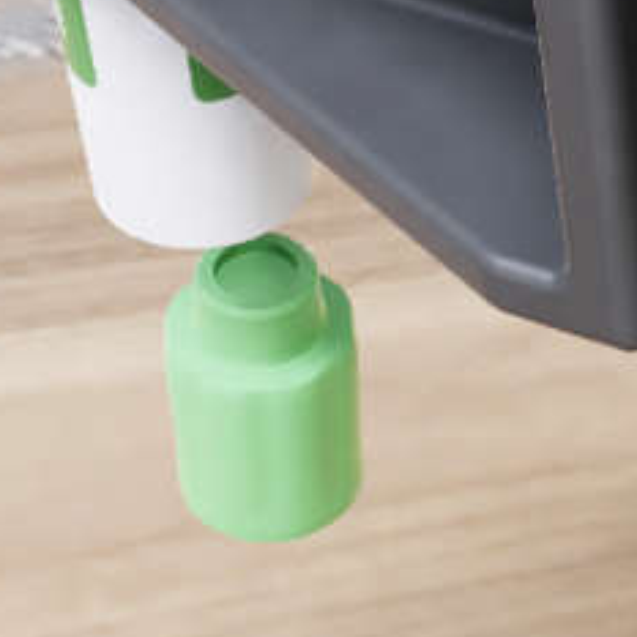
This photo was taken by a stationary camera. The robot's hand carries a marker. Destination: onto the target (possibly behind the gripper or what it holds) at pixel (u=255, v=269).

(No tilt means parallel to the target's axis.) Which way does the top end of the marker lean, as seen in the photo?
Left

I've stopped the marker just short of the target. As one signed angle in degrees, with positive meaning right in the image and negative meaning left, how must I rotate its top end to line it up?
3°

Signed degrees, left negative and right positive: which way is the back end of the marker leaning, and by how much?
-3°

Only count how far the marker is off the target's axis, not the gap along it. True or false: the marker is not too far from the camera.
True

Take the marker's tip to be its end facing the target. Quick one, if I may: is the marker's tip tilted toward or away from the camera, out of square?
Toward

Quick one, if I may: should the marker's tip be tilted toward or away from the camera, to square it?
Away

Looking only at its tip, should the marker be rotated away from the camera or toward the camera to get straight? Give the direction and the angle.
Away from the camera, 4°

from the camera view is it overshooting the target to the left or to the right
to the left
